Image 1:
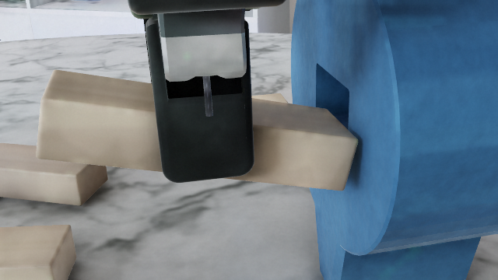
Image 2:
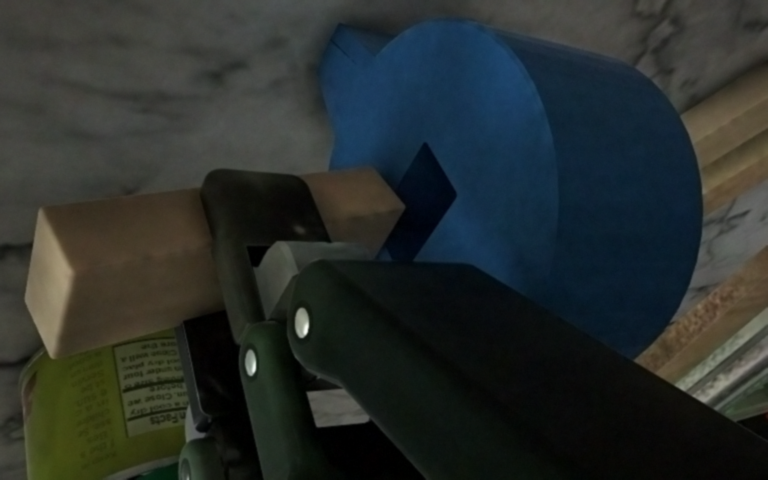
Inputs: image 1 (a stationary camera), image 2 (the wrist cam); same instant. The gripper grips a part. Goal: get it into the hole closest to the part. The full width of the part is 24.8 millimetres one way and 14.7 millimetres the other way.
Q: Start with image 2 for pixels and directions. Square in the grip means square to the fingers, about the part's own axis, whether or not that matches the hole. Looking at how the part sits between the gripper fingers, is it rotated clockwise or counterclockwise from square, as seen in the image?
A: Counterclockwise
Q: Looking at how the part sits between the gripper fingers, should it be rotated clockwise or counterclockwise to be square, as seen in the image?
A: Clockwise
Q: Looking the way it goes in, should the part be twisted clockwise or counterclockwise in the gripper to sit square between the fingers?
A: It should be twisted clockwise in the gripper.
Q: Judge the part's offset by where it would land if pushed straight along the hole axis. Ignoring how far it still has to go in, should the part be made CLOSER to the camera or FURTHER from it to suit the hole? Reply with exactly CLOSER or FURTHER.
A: CLOSER
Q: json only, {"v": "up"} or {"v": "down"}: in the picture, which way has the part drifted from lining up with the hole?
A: {"v": "down"}
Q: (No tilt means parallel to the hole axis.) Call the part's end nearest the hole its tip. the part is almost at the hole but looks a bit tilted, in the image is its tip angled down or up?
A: its tip is angled up.
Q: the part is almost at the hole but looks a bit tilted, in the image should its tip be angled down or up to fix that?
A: its tip should be angled down.
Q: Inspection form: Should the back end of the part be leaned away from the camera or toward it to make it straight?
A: The back end should be leaned 11° away from the camera.
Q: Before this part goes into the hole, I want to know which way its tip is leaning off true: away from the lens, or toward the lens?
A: Away from the lens
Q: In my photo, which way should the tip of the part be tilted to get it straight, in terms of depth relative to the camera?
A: Toward the camera
